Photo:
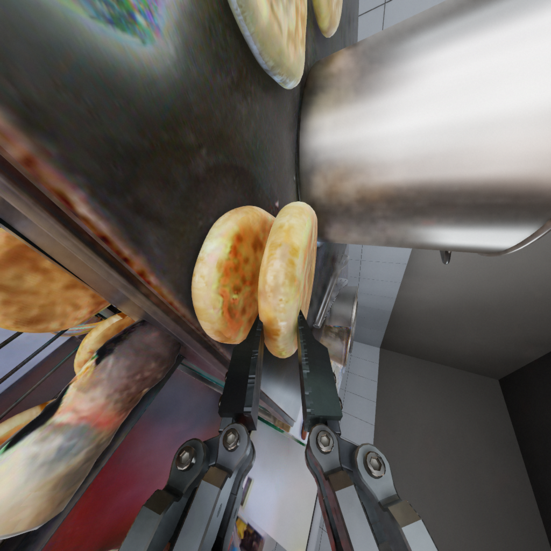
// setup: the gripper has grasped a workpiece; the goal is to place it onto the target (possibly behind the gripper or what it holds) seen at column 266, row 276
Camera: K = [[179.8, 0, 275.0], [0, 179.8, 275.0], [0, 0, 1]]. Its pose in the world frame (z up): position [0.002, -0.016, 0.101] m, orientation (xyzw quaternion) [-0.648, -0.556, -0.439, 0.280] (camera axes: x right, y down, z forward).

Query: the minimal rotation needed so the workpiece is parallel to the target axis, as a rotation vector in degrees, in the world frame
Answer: [11, -2, 0]

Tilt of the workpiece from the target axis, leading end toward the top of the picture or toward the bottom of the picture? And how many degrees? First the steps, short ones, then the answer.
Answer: Leading end at (280, 276)
20 mm back along its center line: (304, 279)
If it were straight, that would be at (303, 279)
The difference has a component of 0.4 px toward the top of the picture
At about 1.25 px/mm, that's 0.4 / 1.25 = 0.3 mm
Its tail end leans asin(0.3 / 20) = 1° that way, so its leading end points toward the bottom of the picture
=> 1 deg down

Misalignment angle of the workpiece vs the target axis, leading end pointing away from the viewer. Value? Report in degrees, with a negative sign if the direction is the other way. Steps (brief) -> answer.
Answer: If it were straight, the workpiece would be seen about 64° from end-on
It's seen about 76° from end-on
Its tail end leans 76 - 64 = 12° away from the viewer, so its leading end points toward the viewer
=> -12

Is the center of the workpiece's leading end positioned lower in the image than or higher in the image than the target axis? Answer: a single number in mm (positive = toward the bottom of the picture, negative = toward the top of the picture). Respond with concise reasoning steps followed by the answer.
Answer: Leading end at (280, 276), target at (266, 276)
Gap along the axis ≈ 13.1 mm
Pushed straight on, it lands at (267, 274)
Its miss has a component of 2.2 px toward the top of the picture
Scale that way ≈ 1.15 px/mm
Offset = 2.2 / 1.15 = 1.9 mm
=> -1.9

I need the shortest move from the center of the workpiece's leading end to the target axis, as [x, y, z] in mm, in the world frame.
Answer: [1.5, -1.7, 0.0]

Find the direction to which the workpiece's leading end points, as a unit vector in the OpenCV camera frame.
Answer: [-0.96, -0.12, 0.27]

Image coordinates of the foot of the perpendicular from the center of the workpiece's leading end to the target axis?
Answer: (279, 278)
